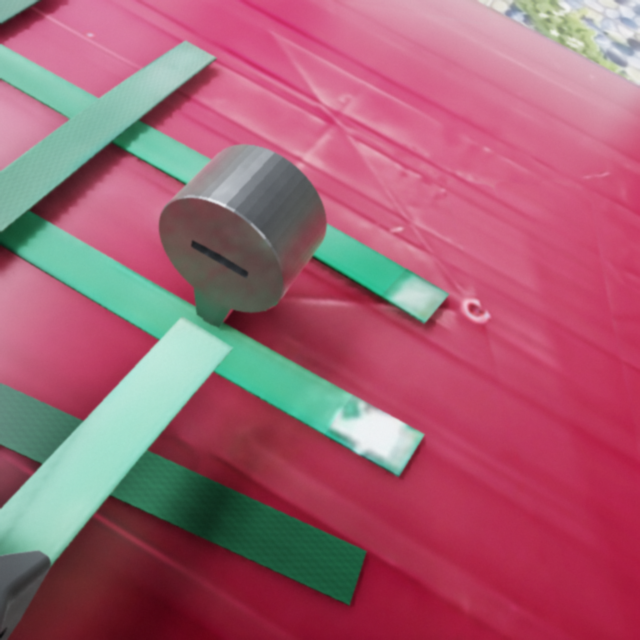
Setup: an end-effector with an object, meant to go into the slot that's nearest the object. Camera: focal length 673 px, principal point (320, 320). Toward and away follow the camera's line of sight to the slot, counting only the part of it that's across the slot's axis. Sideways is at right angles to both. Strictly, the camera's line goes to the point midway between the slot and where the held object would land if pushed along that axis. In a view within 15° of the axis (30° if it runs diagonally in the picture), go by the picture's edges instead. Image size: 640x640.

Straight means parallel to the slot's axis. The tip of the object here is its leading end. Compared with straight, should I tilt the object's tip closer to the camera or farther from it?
Closer to the camera.

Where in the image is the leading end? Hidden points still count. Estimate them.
(207, 332)

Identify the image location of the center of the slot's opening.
(219, 258)

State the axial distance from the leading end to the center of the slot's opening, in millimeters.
22 mm

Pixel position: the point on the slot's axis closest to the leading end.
(175, 309)

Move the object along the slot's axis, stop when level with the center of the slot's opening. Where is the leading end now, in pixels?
(249, 279)

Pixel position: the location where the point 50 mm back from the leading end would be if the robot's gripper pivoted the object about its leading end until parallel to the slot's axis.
(83, 488)

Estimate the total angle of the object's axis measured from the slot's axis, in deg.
5°
